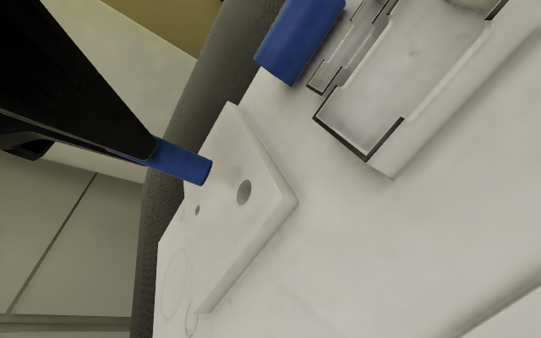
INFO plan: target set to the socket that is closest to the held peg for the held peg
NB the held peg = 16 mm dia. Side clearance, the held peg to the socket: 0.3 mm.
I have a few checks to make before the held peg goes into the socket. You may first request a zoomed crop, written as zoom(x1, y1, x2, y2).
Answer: zoom(170, 110, 330, 270)
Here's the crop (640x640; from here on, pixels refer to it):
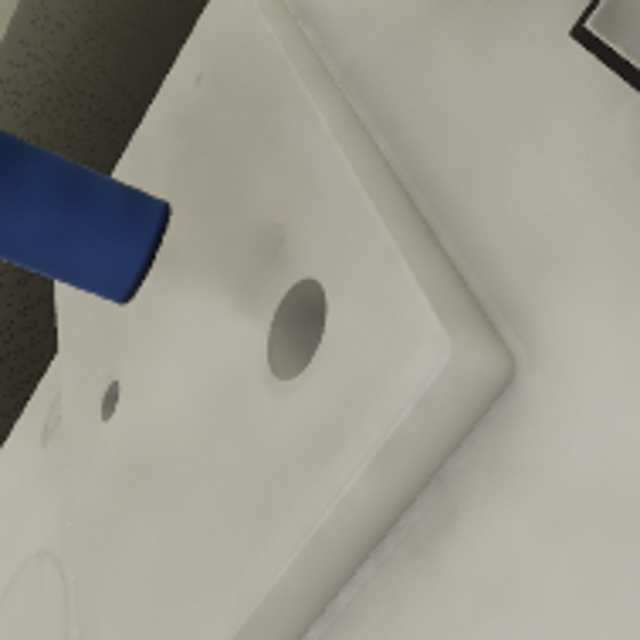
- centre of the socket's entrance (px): (295, 328)
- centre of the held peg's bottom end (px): (148, 254)
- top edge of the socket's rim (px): (311, 278)
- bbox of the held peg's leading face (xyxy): [124, 203, 173, 307]
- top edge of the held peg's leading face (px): (171, 203)
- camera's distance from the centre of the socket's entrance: 14.6 cm
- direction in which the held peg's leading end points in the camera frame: [0.85, 0.39, 0.36]
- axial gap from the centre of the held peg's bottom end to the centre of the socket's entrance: 27.2 mm
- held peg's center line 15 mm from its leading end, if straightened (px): (44, 221)
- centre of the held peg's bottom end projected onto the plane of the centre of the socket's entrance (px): (307, 305)
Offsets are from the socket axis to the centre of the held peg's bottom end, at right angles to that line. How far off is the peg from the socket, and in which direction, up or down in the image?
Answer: 4.1 mm up
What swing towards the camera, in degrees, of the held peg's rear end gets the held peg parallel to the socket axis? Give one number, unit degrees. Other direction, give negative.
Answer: 12
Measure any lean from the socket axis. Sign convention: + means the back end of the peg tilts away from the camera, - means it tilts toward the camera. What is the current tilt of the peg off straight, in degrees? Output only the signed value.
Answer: +12
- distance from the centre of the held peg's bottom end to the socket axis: 4.3 mm
